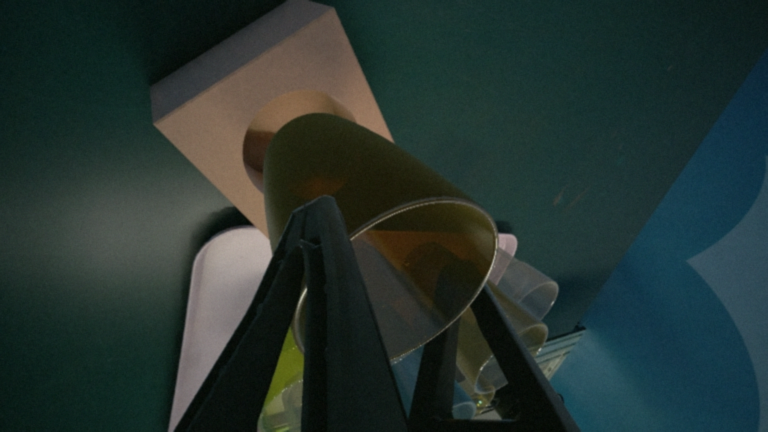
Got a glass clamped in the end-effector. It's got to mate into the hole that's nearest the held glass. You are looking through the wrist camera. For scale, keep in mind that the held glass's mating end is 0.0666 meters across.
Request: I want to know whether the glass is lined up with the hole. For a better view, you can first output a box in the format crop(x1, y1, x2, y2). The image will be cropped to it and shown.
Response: crop(110, 0, 480, 370)
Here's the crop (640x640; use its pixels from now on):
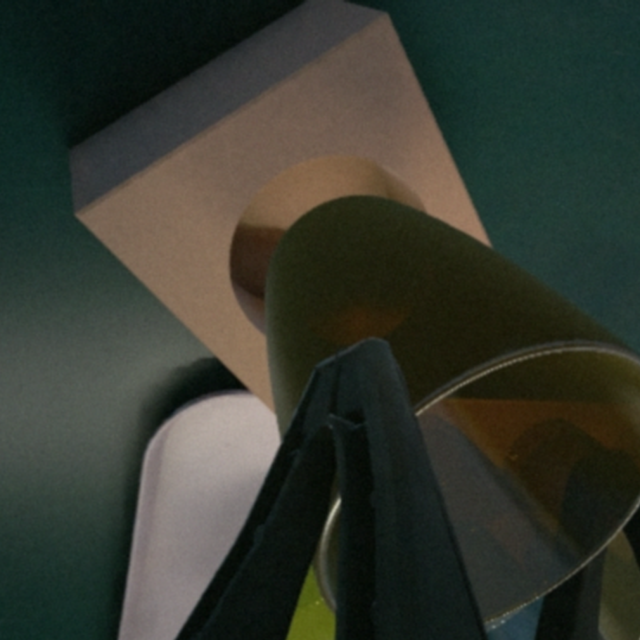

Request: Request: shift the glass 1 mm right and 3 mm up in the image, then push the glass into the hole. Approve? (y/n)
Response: No. That move goes the wrong way. Swing the glass's tail end 3° right and 3° up in the image, pivoting on its leading end. Shift the glass 1 mm right and 3 mm down in the image. Then push it straight in.
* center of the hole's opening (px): [339, 262]
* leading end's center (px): [354, 276]
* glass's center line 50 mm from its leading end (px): [417, 369]
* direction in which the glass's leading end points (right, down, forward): [-0.44, -0.56, 0.70]
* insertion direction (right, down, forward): [-0.48, -0.51, 0.71]
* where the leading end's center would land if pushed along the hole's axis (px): [334, 254]
